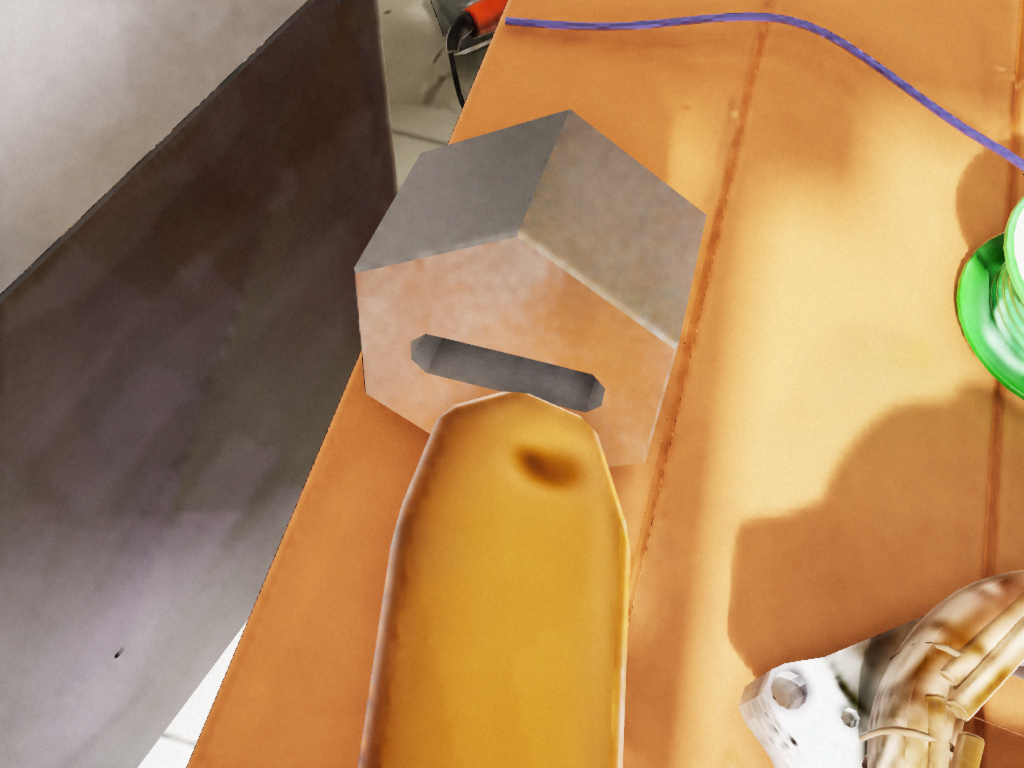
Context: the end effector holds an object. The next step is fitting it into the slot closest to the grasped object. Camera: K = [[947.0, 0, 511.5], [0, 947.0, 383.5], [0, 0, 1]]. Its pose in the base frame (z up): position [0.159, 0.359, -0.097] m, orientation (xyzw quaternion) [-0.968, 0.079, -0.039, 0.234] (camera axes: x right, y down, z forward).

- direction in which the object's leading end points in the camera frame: [0.11, -0.74, 0.66]
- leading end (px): (533,403)
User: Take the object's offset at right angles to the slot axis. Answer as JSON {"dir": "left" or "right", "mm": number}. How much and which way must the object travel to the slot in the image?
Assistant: {"dir": "left", "mm": 4.7}
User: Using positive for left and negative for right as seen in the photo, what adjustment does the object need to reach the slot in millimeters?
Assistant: +4.7 mm
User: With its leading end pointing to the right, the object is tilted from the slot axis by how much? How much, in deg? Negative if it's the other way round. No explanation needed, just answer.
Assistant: -8.6
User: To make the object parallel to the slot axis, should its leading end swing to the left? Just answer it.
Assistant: no
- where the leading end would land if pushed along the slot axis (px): (545,366)
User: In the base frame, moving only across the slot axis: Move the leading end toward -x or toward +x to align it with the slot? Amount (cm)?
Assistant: 0.50 cm -x
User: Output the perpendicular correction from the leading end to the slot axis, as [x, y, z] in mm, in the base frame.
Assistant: [-5.0, 1.5, -3.4]
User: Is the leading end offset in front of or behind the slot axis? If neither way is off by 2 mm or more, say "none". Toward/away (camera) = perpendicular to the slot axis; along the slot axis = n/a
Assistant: in front
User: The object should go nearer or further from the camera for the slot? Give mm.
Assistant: Further, 4.1 mm.
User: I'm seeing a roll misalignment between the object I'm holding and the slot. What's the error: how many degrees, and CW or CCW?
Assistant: 9.7° CW
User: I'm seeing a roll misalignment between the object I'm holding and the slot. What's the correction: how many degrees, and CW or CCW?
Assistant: 9.7° CCW
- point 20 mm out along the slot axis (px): (461,490)
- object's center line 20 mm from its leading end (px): (515,536)
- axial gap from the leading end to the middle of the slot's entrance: 0.66 cm
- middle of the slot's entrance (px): (505,373)
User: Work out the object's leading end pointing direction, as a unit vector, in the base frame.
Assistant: [0.29, 0.93, -0.24]
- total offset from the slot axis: 0.62 cm
